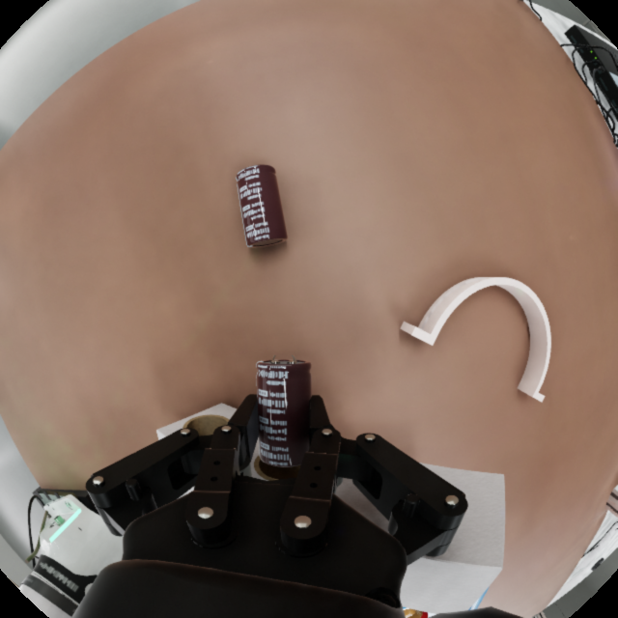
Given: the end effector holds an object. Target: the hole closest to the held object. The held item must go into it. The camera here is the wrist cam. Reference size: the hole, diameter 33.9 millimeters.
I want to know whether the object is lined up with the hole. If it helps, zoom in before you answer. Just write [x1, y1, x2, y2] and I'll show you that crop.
[160, 320, 350, 510]
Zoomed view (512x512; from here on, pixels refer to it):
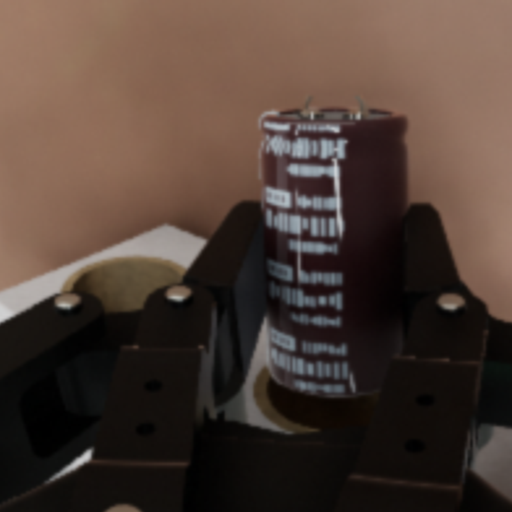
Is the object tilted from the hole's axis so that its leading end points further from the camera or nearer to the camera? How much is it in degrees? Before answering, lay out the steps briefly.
If it were straight, the object would be seen about 54° from end-on
It's seen about 65° from end-on
Its back end leans 65 - 54 = 11° further from the camera, so its leading end points nearer to the camera
Answer: 11° nearer
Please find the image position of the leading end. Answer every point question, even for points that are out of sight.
(339, 369)
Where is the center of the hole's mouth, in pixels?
(339, 385)
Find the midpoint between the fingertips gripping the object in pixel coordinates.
(336, 246)
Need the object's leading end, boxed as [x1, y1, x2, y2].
[269, 343, 410, 399]
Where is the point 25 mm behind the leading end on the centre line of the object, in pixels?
(336, 269)
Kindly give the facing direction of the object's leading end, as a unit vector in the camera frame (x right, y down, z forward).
[0.01, 1.00, -0.10]
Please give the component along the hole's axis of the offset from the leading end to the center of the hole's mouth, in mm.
5.2
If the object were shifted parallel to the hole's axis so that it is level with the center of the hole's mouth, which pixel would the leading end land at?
(340, 386)
